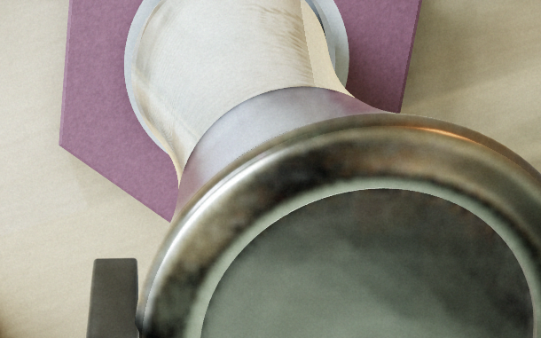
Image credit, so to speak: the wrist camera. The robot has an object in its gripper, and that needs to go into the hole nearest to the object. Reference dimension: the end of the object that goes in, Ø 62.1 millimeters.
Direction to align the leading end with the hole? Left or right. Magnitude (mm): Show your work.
Leading end at [229, 71], hole at [235, 65]
Gap along the axis ≈ 3.9 mm
Pushed straight in, it lands at [228, 69]
Its miss has a component of 7.1 px left
Scale that way ≈ 3.16 px/mm
Offset = 7.1 / 3.16 = 2.2 mm
Final answer: right, 2.2 mm

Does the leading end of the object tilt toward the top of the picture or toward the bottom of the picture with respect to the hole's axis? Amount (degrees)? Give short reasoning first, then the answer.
Leading end at [229, 71]
50 mm back along its center line: [248, 109]
If it were straight, that would be at [241, 100]
The difference has a component of 9.4 px toward the bottom of the picture
At about 3.74 px/mm, that's 9.4 / 3.74 = 2.5 mm
Its rear end leans asin(2.5 / 50) = 3° that way, so its leading end points toward the top of the picture
Final answer: up, 3 deg

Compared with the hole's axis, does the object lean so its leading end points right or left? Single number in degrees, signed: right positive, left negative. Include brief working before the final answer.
Leading end at [229, 71]
50 mm back along its center line: [248, 109]
If it were straight, that would be at [241, 100]
The difference has a component of 7.5 px right
At about 3.76 px/mm, that's 7.5 / 3.76 = 2.0 mm
Its rear end leans asin(2.0 / 50) = 2° that way, so its leading end points left
Final answer: -2

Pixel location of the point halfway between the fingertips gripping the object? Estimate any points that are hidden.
[320, 295]

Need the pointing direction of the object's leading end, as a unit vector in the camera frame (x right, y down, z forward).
[0.00, -0.40, 0.92]

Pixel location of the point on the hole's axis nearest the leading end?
[236, 67]

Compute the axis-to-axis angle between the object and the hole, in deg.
4 deg
